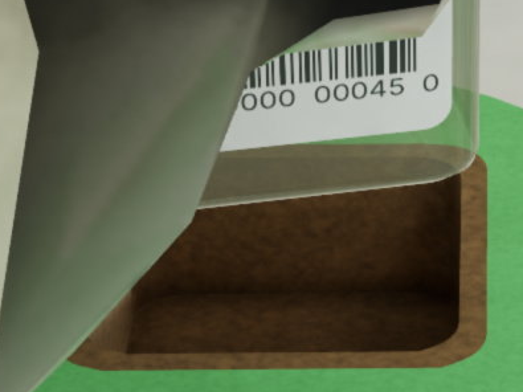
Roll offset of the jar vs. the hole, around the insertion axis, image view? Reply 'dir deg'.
ccw 13.6
